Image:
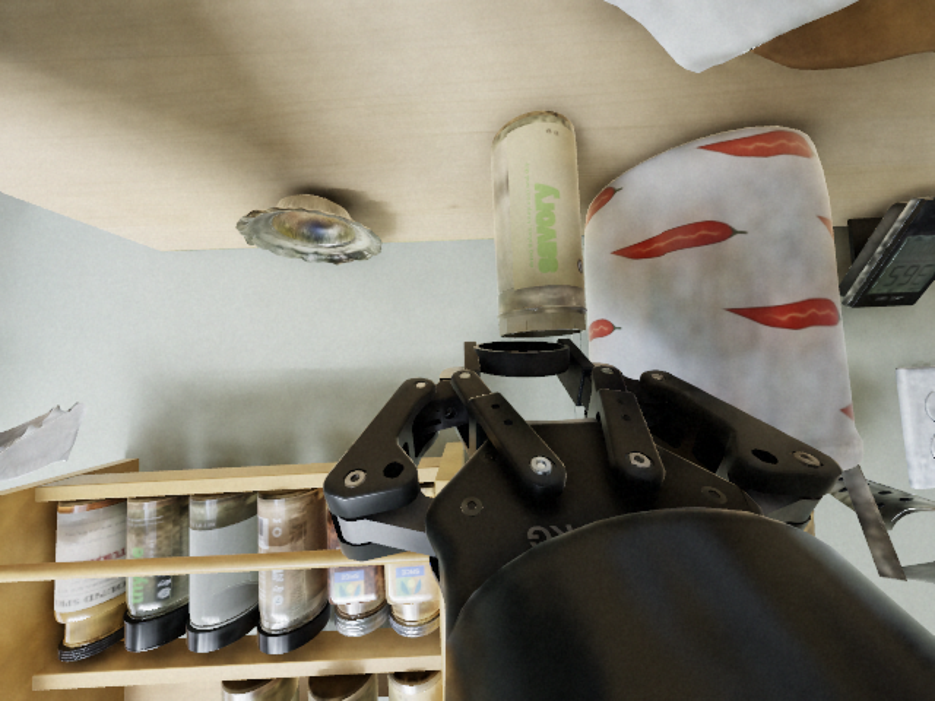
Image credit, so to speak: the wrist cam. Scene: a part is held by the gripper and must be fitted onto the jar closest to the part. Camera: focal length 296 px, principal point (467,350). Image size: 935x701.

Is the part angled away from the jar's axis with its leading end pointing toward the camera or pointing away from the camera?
Toward
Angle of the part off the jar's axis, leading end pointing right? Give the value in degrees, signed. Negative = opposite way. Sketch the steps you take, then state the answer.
Leading end at (520,345)
10 mm back along its center line: (519,364)
If it were straight, that would be at (521,364)
The difference has a component of 1.2 px left
At about 1.89 px/mm, that's 1.2 / 1.89 = 0.6 mm
Its tail end leans asin(0.6 / 10) = 3° that way, so its leading end points right
Answer: 3
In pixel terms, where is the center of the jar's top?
(541,334)
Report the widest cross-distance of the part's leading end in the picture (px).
96 px
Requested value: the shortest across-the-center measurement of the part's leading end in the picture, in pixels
12 px
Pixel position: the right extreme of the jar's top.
(585,331)
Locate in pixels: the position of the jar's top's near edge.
(542,329)
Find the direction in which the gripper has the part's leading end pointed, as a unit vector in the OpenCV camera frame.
[-0.02, -0.99, -0.14]
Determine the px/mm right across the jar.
2.0
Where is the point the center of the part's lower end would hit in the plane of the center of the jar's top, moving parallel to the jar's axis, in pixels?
(519,335)
